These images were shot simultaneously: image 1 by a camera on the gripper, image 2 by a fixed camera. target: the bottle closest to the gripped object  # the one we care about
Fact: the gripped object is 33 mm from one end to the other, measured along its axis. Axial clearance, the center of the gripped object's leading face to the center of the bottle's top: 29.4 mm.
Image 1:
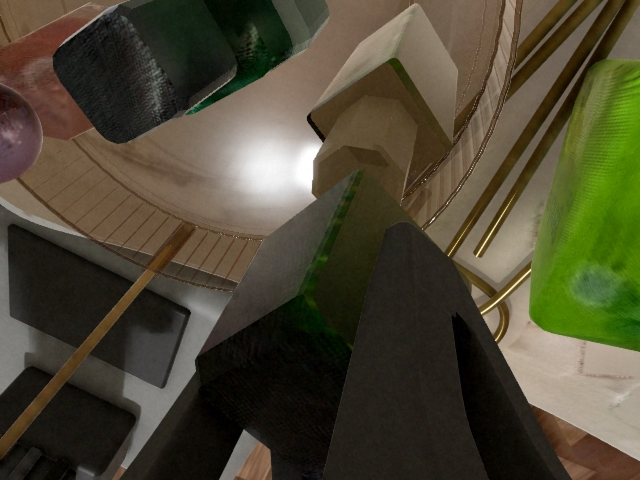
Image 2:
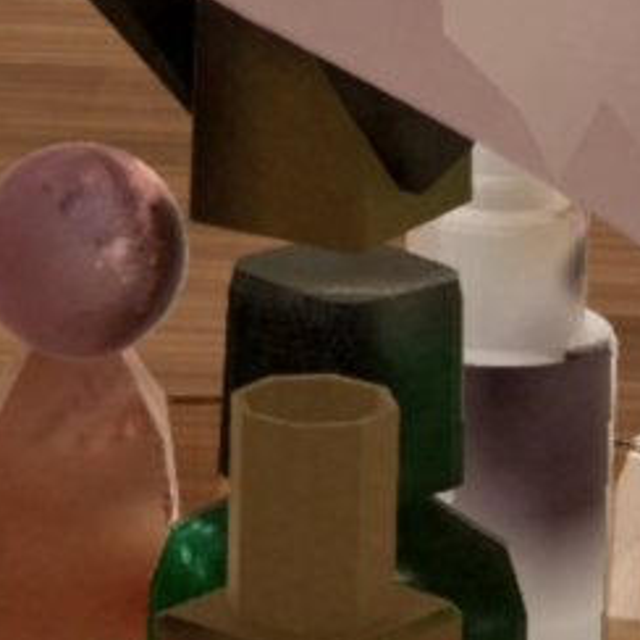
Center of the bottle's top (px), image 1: x=356, y=184
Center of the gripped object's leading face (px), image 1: x=363, y=264
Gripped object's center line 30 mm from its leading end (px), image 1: x=325, y=396
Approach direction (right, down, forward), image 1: [0.25, -0.56, 0.79]
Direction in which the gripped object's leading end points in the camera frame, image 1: [0.24, -0.58, 0.78]
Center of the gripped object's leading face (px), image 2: x=331, y=209
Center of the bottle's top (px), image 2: x=315, y=400
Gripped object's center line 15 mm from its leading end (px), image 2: x=333, y=101
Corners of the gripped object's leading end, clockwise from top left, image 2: x=183, y=220, x=306, y=164, x=478, y=198, x=358, y=255
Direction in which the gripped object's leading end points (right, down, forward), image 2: [-0.01, 0.95, 0.32]
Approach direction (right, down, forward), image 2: [-0.02, 0.95, 0.31]
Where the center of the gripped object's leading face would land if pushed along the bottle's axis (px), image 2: x=326, y=416
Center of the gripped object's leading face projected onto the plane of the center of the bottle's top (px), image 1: x=386, y=188
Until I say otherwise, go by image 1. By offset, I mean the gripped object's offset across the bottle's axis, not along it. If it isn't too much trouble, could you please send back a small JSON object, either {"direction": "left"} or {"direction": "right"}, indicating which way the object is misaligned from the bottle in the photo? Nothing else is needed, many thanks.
{"direction": "right"}
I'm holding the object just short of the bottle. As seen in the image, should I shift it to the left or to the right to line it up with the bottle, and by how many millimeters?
To the left, 6.8 mm
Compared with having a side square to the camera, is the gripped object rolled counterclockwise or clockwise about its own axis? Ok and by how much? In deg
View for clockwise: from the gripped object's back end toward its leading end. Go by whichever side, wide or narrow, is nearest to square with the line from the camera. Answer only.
Clockwise, 36°
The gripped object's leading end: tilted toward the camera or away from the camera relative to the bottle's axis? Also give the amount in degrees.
Toward, 1°
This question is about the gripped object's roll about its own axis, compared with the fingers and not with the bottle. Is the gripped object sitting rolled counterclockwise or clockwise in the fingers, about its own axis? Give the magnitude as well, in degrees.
Counterclockwise, 6°
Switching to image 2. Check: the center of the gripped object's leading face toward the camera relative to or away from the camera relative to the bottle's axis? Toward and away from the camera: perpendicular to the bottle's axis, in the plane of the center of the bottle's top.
Toward
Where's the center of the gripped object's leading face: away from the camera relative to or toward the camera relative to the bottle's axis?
Toward
